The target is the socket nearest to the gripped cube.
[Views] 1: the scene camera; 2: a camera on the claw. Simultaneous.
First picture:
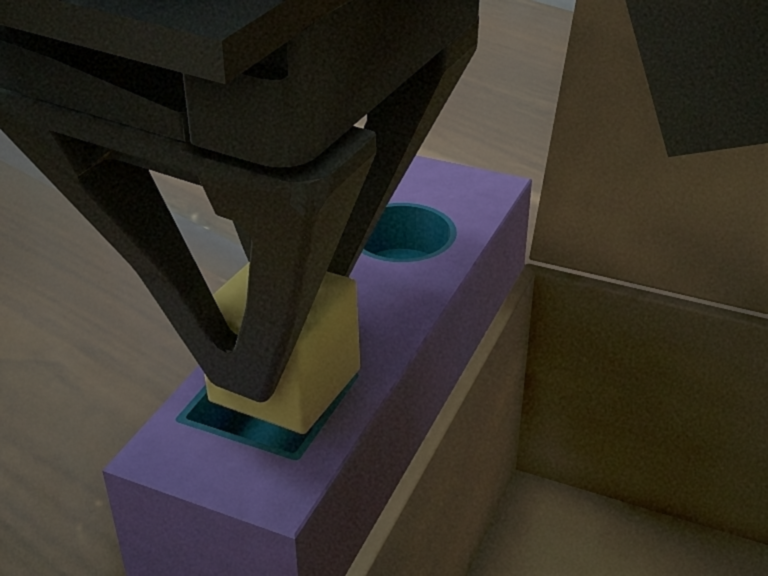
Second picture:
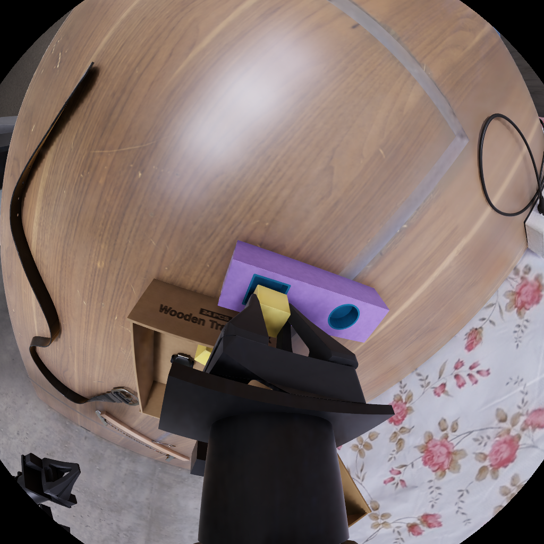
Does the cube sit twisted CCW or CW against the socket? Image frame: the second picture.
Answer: It sits twisted 4° CW.
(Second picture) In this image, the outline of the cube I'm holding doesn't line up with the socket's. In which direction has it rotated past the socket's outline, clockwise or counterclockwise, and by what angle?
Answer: Clockwise, 4°.
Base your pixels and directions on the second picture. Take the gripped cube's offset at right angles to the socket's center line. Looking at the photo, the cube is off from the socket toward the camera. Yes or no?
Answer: No
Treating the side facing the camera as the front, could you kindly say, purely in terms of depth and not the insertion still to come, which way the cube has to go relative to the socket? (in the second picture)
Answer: Toward the front
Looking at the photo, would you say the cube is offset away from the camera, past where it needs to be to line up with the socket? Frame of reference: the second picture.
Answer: Yes
